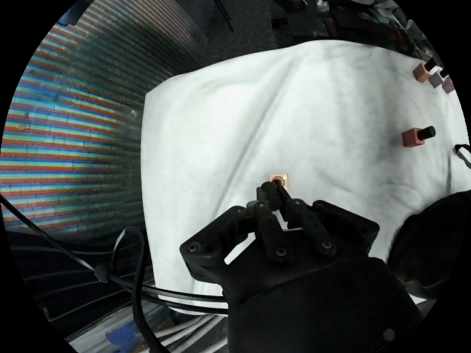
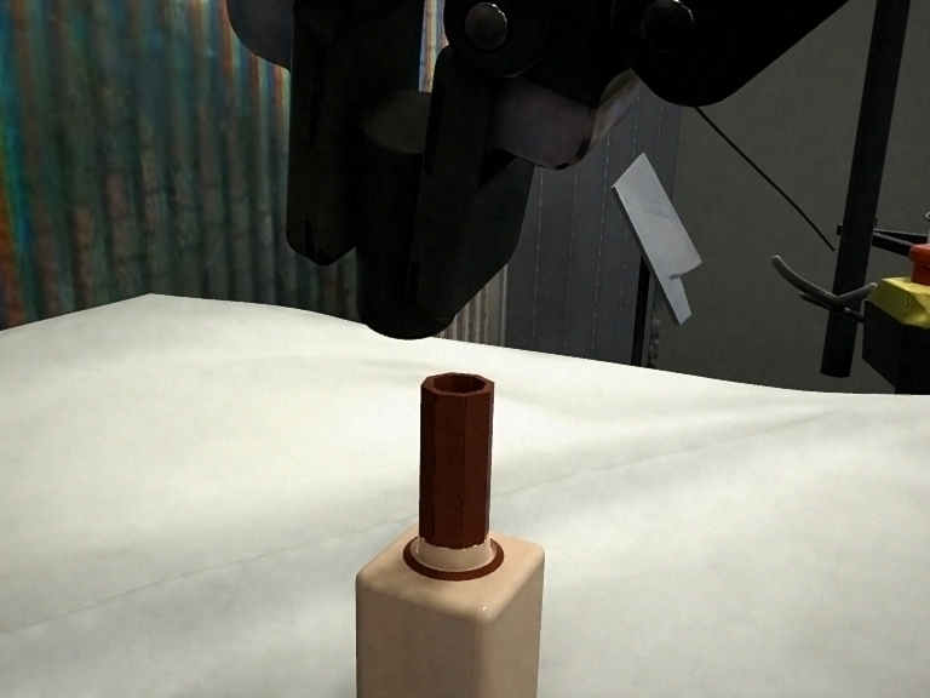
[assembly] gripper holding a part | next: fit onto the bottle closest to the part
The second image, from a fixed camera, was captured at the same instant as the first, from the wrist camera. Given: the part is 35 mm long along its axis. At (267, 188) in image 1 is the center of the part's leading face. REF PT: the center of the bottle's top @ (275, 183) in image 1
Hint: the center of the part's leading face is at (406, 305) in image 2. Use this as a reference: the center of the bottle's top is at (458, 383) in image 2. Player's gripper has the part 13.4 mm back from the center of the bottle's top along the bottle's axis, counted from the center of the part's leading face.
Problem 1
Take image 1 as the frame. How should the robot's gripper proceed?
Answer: Tilt the part's rear end 17 degrees to the left and 23 degrees toward the top of the picture, pivoting on its leading end. Move the part 7.9 mm to the right and 4.0 mm toward the top of the picture. Then guide it straight on.
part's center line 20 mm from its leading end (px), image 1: (270, 196)
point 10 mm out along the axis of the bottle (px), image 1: (275, 184)
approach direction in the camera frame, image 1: [0.34, 0.00, 0.94]
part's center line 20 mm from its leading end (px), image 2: (412, 207)
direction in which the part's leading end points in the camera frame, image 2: [-0.10, 0.70, 0.71]
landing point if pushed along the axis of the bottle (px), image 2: (405, 381)
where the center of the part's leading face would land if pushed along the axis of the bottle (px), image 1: (269, 187)
